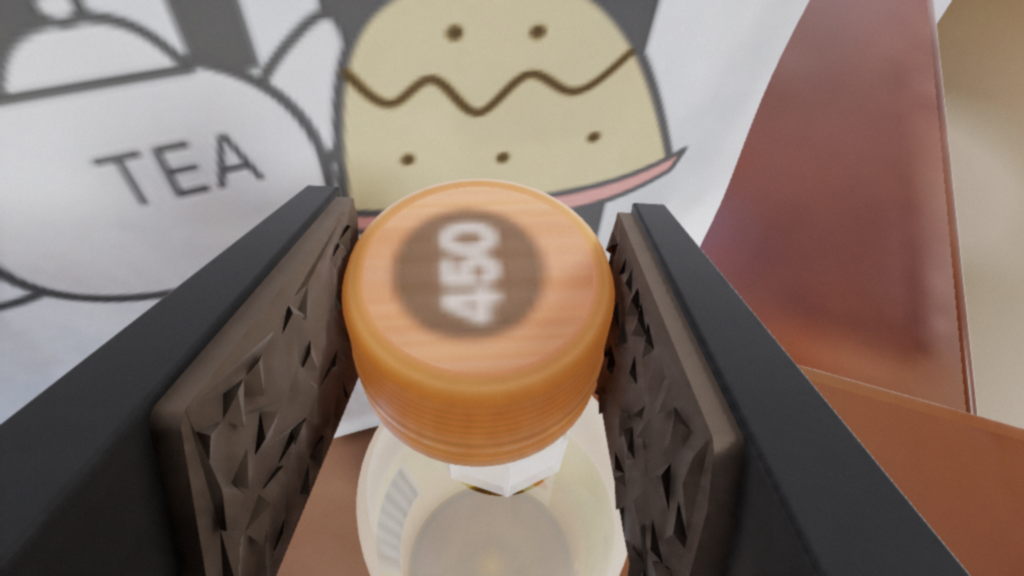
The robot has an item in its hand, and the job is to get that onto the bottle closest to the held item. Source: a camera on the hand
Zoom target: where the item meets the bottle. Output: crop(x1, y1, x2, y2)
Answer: crop(270, 146, 700, 576)
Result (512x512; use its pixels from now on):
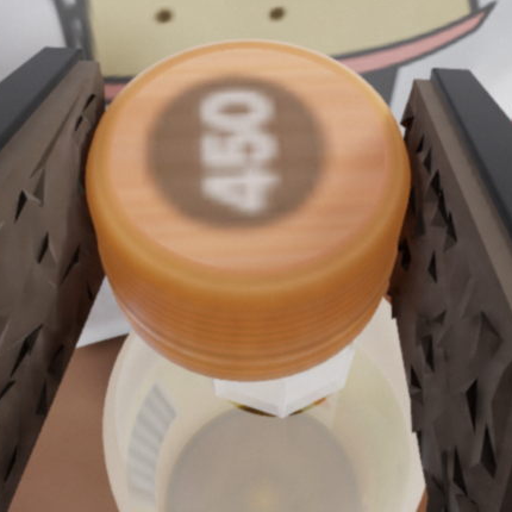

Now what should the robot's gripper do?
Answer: Shift the item 3.7 mm right and 4.2 mm away from the camera. Then push it straight on.
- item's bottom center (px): [250, 246]
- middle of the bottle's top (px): [278, 289]
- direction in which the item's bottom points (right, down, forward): [-0.04, 0.57, 0.82]
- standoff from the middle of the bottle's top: 19.9 mm
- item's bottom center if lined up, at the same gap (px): [283, 215]
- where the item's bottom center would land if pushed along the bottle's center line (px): [250, 316]
